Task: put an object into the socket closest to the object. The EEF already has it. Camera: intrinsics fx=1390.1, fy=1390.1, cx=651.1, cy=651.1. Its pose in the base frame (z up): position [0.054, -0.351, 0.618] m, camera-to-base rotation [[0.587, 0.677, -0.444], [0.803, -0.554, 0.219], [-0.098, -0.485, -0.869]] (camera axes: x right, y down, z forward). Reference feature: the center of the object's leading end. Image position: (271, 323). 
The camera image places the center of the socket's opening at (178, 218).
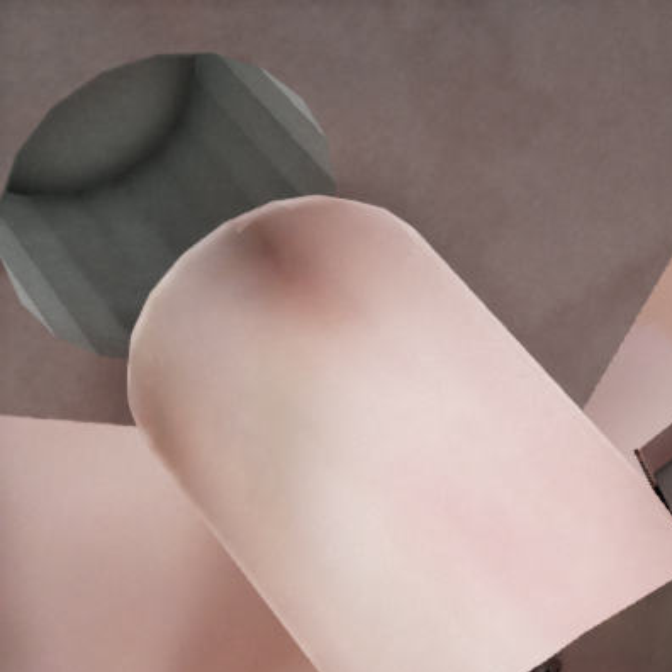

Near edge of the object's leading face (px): (199, 233)
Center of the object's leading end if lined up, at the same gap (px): (240, 294)
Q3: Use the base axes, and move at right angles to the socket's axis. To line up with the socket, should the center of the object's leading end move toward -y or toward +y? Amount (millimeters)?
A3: 2 mm -y
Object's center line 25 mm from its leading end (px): (392, 468)
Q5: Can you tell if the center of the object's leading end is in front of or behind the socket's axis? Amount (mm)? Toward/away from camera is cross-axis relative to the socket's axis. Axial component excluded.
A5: 6 mm behind
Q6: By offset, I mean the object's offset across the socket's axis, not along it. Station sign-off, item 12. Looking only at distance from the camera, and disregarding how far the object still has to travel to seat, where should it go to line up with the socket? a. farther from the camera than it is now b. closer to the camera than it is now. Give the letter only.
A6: b
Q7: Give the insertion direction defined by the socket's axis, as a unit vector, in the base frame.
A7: [-1.00, 0.00, 0.00]
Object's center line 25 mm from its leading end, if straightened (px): (378, 454)
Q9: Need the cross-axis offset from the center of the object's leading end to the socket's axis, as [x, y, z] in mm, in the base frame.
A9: [0.0, -1.8, 6.0]
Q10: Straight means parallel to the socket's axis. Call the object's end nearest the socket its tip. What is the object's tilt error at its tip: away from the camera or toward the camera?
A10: The tip is off by 8° toward the camera.
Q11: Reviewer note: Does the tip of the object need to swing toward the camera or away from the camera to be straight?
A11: The tip needs to swing 8° away from the camera.
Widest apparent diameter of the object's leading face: 319 px
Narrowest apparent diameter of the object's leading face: 206 px
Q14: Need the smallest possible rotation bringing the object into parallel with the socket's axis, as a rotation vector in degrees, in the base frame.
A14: [0, -8, -2]
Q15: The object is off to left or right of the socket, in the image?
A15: Right
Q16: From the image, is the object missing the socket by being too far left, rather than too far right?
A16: No
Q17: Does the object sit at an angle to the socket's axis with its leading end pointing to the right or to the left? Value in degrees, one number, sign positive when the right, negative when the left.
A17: -1
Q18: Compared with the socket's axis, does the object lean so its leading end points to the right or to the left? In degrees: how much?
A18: 1 degree left
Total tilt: 8 degrees
